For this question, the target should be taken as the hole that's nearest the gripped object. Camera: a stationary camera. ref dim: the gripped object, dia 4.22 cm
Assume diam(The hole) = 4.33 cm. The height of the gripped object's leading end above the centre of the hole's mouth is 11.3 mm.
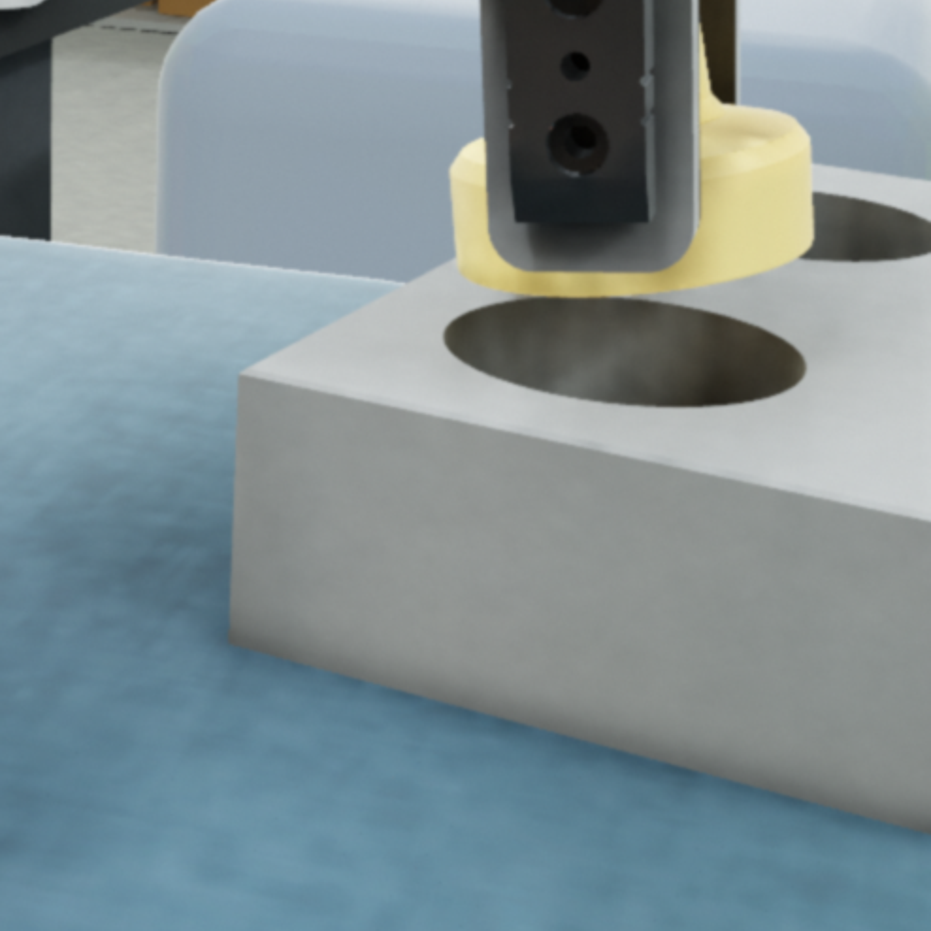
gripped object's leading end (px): [634, 256]
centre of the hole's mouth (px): [623, 347]
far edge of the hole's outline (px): [628, 298]
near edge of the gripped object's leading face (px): [629, 298]
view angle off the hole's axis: 73 degrees
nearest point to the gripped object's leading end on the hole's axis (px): [633, 256]
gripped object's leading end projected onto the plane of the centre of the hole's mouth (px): [625, 347]
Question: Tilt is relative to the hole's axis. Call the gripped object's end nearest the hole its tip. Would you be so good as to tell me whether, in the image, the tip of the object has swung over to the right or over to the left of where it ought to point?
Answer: It has swung 11° over to the right.
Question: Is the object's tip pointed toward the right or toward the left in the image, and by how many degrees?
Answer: Toward the right, 11°
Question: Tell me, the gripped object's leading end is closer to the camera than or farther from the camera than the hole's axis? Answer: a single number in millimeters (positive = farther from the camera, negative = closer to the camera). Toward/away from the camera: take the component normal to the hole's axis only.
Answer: 0.4
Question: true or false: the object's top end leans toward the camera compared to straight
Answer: false
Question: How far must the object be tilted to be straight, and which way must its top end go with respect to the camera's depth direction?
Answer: 2 degrees, top end toward the camera
